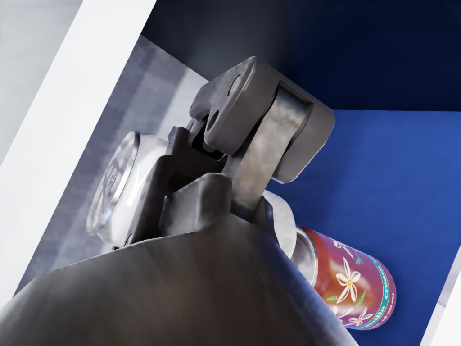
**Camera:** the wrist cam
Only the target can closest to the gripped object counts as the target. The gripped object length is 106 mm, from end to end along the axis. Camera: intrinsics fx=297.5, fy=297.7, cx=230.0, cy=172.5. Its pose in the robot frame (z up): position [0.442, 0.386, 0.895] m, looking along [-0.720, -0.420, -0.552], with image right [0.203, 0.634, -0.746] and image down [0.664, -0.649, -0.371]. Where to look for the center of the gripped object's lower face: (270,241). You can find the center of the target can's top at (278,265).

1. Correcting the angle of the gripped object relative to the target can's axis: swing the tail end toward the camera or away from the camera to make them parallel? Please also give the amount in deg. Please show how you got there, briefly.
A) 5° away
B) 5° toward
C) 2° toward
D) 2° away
If it were straight, the gripped object would be seen about 45° from end-on
It's seen about 50° from end-on
Its tail end leans 50 - 45 = 5° away from the camera, so its leading end points toward the camera
Answer: B
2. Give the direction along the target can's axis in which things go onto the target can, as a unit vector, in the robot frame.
[0.00, 0.00, -1.00]
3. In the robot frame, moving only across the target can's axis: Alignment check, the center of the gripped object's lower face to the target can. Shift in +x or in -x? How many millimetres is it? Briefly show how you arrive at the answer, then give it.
Move down in the image ≈ 12.6 mm, along [0.70, -0.71, 0.00]
Move away from the camera ≈ -10.0 mm, along [-0.71, -0.70, 0.00]
x: 12.6 × 0.7 + -10.0 × -0.71 = 15.9 mm
Answer: +x, 15.9 mm
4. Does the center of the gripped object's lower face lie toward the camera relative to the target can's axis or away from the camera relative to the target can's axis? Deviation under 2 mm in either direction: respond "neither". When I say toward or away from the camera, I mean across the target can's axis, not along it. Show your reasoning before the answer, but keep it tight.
Leading end at (270,241), target can at (278,265)
Gap along the axis ≈ 2.5 mm
Pushed straight on, it lands at (272,242)
Its miss has a component of 11.8 px away from the camera
Scale that way ≈ 1.18 px/mm
Offset = 11.8 / 1.18 = 10.0 mm
Answer: Away
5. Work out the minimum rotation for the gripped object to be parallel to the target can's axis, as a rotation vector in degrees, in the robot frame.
[-3, 4, 0]
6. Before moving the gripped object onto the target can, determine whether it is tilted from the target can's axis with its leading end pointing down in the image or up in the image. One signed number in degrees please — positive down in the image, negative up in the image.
1
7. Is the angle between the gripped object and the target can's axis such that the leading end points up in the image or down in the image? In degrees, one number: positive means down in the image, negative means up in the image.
1
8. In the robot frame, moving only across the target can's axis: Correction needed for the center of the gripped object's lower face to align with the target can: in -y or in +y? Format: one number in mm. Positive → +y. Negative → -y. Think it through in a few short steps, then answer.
Move down in the image ≈ 12.6 mm, along [0.70, -0.71, 0.00]
Move away from the camera ≈ -10.0 mm, along [-0.71, -0.70, 0.00]
y: 12.6 × -0.71 + -10.0 × -0.7 = -1.9 mm
Answer: -1.9
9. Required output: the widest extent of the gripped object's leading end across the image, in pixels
74 px
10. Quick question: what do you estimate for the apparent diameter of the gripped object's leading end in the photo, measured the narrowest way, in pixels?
48 px
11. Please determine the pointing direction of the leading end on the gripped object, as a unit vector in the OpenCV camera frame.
[0.79, 0.39, 0.47]
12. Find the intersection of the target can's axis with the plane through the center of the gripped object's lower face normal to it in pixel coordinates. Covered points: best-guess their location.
(275,264)
